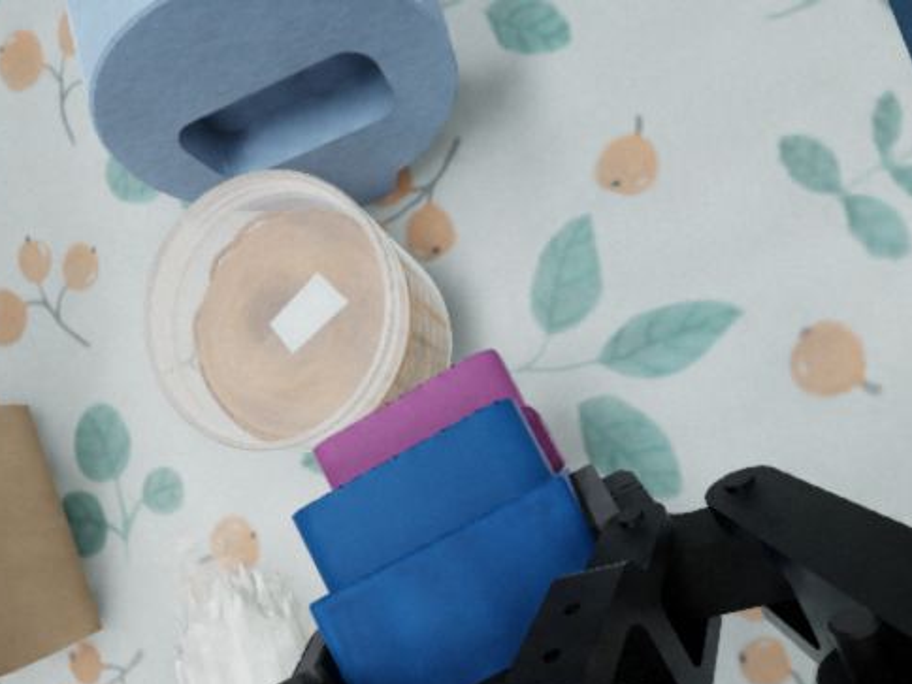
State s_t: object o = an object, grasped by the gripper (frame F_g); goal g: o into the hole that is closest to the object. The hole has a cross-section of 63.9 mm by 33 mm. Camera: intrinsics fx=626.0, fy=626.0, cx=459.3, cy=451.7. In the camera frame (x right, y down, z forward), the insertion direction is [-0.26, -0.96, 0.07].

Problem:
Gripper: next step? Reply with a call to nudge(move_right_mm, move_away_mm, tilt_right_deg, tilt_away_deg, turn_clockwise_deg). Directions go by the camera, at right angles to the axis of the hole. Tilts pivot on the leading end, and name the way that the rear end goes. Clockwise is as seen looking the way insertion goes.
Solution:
nudge(-12.6, 3.3, -12, 2, -3)
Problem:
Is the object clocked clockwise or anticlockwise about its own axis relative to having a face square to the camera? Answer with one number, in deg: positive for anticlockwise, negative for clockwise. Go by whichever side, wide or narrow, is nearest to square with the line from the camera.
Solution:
12
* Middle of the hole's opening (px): [289, 121]
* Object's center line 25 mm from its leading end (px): [447, 480]
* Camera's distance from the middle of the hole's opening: 21.8 cm
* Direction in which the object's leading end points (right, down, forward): [-0.46, -0.89, 0.09]
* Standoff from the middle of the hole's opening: 92 mm
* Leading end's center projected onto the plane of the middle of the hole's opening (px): [329, 106]
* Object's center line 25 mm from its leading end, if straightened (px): [429, 487]
